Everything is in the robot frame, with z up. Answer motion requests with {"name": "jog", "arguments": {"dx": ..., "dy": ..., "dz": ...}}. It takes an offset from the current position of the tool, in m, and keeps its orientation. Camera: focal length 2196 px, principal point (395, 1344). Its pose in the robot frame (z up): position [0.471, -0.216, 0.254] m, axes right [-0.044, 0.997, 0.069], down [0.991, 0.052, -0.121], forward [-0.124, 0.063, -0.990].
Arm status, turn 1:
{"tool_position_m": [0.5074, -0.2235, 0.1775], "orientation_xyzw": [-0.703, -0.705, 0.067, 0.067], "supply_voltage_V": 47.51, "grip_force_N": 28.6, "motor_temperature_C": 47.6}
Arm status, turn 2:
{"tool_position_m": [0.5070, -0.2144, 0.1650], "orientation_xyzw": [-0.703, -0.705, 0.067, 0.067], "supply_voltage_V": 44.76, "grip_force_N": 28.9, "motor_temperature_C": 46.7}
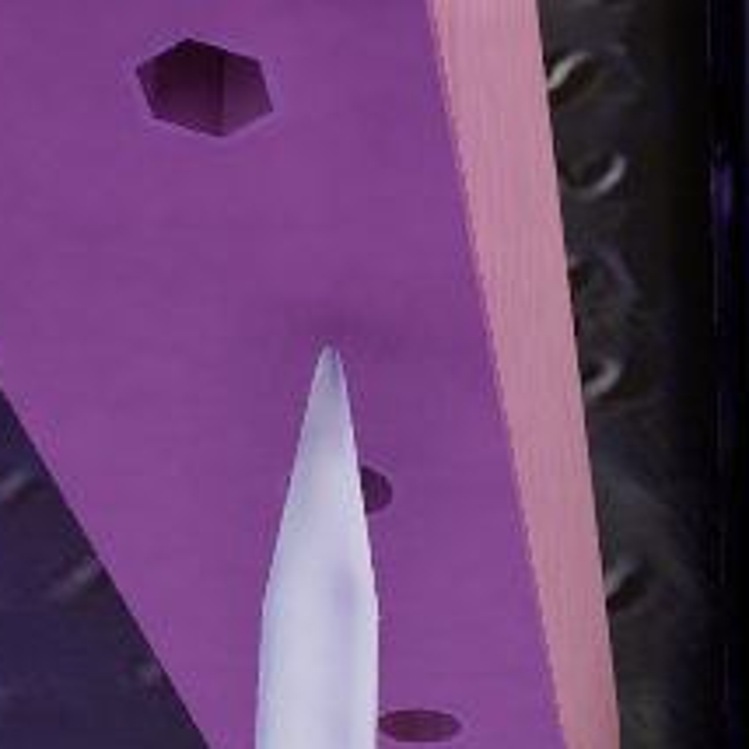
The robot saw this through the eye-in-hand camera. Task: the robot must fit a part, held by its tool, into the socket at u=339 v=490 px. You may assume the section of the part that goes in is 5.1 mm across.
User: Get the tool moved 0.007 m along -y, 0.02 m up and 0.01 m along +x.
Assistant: {"name": "jog", "arguments": {"dx": 0.0100, "dy": -0.0070, "dz": 0.0200}}
